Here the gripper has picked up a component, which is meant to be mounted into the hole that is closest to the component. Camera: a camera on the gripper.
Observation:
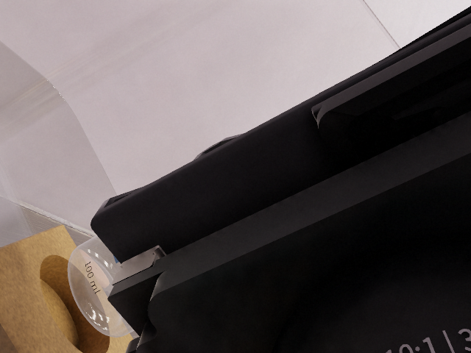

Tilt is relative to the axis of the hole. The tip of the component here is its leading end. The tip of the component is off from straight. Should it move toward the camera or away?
toward

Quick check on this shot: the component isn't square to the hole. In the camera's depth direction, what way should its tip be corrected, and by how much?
Toward the camera, 8°

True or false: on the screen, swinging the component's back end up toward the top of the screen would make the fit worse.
False

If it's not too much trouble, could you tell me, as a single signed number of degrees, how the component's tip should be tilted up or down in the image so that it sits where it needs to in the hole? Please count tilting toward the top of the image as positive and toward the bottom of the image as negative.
-2°
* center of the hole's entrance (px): [77, 304]
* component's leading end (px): [98, 292]
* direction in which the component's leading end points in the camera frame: [-0.86, 0.49, 0.13]
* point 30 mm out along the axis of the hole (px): [145, 263]

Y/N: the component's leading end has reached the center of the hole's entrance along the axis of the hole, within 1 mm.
no
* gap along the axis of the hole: 9.9 mm
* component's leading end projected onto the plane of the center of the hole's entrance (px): [75, 305]
